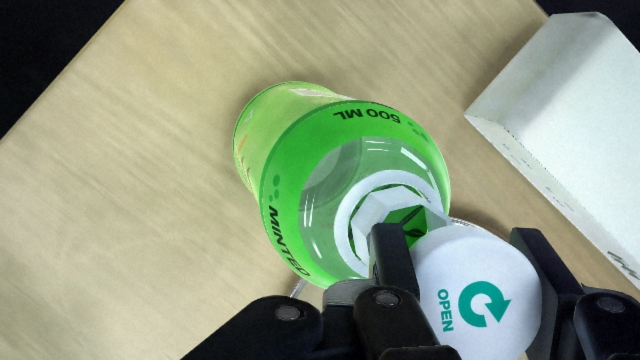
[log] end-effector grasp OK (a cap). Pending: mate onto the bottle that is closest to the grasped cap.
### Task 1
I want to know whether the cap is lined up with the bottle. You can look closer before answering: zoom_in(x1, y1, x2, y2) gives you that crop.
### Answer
zoom_in(280, 80, 560, 360)
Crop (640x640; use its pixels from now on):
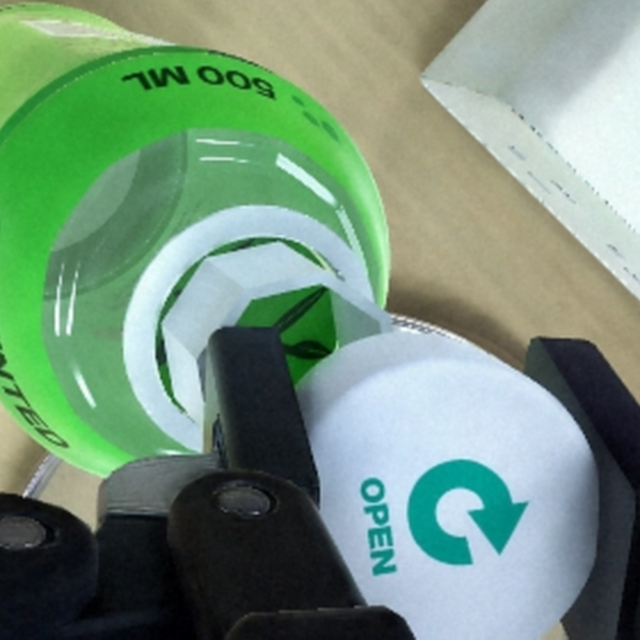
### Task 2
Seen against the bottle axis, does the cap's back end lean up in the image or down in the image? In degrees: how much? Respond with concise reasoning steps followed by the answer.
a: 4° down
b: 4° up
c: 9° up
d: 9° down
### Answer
Leading end at [405, 471]
20 mm back along its center line: [447, 511]
If it were straight, that would be at [487, 542]
The difference has a component of 31.4 px up in the image
At about 10.22 px/mm, that's 31.4 / 10.22 = 3.1 mm
Its back end leans asin(3.1 / 20) = 9° that way, so its leading end points down in the image
Answer: c
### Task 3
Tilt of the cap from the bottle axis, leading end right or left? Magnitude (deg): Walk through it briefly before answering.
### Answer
Leading end at [405, 471]
20 mm back along its center line: [447, 511]
If it were straight, that would be at [487, 542]
The difference has a component of 39.5 px left
At about 10.14 px/mm, that's 39.5 / 10.14 = 3.9 mm
Its back end leans asin(3.9 / 20) = 11° that way, so its leading end points right
Answer: right, 11°
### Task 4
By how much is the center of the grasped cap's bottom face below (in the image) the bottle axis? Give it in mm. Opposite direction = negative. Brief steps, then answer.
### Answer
Leading end at [405, 471], bottle at [301, 377]
Gap along the axis ≈ 13.6 mm
Pushed straight on, it lands at [359, 431]
Its miss has a component of 57.1 px down in the image
Scale that way ≈ 8.5 px/mm
Offset = 57.1 / 8.5 = 6.7 mm
Answer: 6.7
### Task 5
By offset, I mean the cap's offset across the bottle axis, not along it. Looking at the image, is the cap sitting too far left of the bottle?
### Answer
No
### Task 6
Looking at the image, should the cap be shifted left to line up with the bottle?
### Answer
Yes
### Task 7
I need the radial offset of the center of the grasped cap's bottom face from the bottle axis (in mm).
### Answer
9.7 mm
